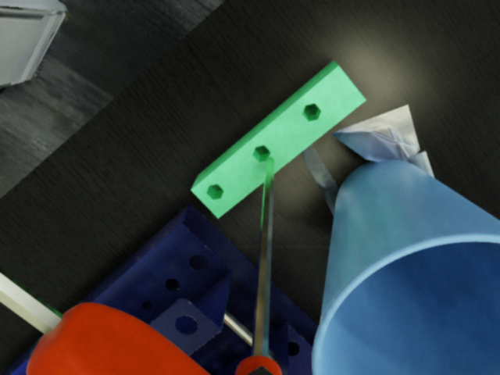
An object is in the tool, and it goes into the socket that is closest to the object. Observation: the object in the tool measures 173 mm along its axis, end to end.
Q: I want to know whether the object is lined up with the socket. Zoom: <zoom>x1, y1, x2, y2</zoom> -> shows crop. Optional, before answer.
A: <zoom>200, 130, 300, 230</zoom>
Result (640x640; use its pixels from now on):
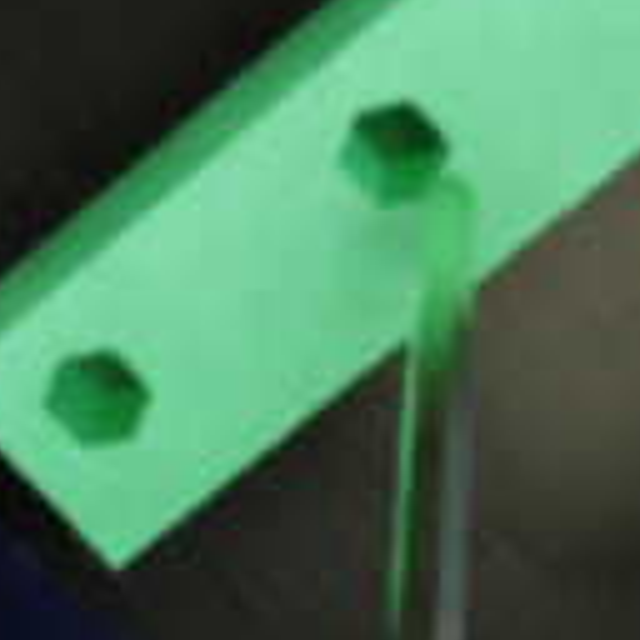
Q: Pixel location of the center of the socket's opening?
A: (394, 154)
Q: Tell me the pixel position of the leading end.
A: (449, 193)
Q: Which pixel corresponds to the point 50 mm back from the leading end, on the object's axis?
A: (407, 483)
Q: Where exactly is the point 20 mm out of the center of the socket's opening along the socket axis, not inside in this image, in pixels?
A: (382, 231)
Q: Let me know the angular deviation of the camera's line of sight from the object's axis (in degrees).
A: 22 deg
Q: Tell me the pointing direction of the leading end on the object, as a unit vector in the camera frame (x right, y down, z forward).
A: [0.09, -0.42, 0.90]
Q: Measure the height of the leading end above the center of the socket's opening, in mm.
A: 3.1 mm
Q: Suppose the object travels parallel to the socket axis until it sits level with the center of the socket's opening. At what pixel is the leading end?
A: (450, 182)
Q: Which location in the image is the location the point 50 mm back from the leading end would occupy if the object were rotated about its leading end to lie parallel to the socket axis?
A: (430, 427)
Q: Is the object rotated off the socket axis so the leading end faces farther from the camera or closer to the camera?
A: closer
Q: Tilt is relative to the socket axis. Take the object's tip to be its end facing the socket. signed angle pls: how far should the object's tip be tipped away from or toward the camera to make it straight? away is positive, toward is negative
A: +5°
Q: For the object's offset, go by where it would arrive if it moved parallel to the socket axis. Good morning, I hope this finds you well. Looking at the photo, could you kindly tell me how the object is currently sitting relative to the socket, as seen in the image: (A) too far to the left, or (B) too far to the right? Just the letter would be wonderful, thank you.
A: B
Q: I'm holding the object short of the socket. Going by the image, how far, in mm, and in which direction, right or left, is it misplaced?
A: 4.7 mm, right
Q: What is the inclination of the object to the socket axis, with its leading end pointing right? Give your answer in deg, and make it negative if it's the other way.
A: 1
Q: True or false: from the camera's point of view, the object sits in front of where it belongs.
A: False
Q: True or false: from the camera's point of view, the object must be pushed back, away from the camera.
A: False
